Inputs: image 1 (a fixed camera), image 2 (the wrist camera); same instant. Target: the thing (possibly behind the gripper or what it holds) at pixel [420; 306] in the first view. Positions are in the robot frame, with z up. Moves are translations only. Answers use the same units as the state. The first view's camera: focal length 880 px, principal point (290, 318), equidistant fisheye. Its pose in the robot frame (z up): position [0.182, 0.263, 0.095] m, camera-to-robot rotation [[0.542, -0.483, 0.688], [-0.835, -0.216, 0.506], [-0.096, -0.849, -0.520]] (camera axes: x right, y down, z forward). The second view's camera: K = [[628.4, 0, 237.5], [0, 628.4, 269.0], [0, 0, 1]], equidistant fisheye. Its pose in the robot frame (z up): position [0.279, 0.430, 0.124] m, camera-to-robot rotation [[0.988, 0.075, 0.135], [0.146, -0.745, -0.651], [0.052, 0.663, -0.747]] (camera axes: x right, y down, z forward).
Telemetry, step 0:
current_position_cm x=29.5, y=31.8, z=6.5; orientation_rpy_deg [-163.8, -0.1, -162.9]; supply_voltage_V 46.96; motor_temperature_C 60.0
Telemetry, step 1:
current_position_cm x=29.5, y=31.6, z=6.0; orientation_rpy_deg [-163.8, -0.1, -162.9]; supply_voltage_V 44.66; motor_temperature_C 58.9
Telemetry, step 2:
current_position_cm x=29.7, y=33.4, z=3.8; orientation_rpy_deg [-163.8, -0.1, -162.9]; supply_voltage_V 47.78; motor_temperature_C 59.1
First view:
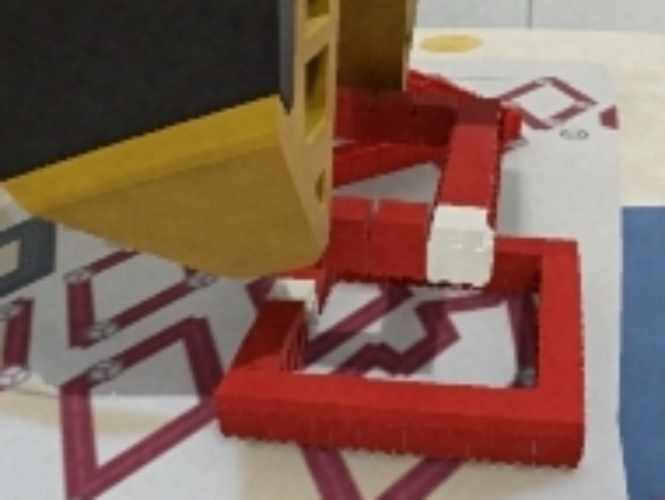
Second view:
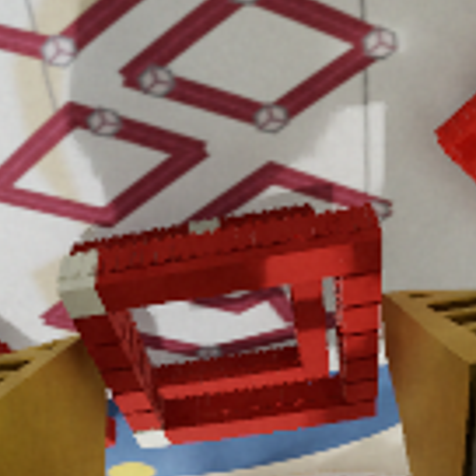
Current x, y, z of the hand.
x=29.7, y=33.4, z=3.8
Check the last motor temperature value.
59.1 C
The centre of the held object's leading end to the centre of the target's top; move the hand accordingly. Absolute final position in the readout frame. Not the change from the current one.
x=29.4, y=31.5, z=2.0
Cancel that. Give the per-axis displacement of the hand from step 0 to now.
x=0.2, y=1.6, z=-2.7
